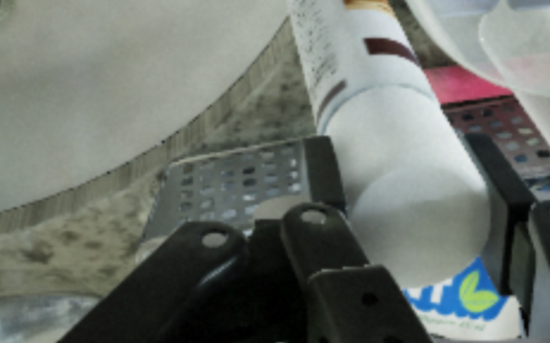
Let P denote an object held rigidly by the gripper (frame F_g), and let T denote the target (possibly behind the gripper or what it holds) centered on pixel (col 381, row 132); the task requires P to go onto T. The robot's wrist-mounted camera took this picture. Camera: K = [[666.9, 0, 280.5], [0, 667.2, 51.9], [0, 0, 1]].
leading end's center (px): (386, 145)
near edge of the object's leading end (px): (365, 89)
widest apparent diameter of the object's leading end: 129 px
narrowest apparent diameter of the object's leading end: 114 px
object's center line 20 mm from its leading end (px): (399, 181)
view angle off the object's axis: 27 degrees
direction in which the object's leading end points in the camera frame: [-0.01, -0.30, 0.96]
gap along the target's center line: 5.4 mm
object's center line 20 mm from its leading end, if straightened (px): (405, 199)
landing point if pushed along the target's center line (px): (381, 132)
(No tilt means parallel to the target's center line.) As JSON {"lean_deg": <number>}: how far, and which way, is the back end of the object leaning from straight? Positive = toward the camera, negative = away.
{"lean_deg": 17}
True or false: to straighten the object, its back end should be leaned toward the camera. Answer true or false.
false
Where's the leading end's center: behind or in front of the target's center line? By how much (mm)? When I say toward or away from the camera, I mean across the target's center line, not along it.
0.1 mm in front
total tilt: 17 degrees
